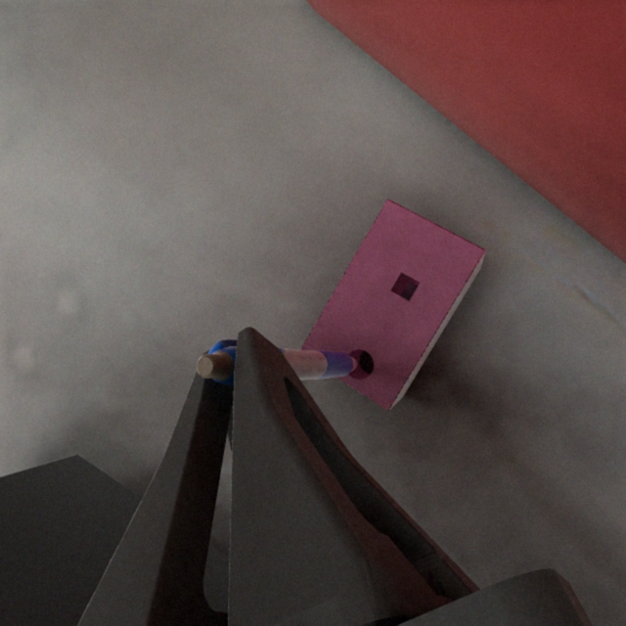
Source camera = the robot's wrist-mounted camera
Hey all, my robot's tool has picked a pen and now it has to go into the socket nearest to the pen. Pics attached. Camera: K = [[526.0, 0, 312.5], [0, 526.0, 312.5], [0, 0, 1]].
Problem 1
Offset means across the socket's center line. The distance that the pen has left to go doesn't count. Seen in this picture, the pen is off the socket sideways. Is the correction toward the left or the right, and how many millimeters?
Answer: Toward the right, 2.2 mm
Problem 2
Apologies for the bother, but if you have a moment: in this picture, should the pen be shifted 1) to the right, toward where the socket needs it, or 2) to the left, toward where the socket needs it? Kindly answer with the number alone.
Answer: 1
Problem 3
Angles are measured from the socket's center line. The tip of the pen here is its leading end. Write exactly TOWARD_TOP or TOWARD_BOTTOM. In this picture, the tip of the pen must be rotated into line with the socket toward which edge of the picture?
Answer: TOWARD_TOP
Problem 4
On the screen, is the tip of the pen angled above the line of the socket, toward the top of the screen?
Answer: No
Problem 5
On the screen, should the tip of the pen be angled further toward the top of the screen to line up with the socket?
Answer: Yes
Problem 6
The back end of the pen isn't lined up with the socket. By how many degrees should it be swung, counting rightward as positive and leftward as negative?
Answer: +1.9°
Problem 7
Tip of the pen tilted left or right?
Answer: Right
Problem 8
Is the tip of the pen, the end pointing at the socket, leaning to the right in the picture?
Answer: Yes
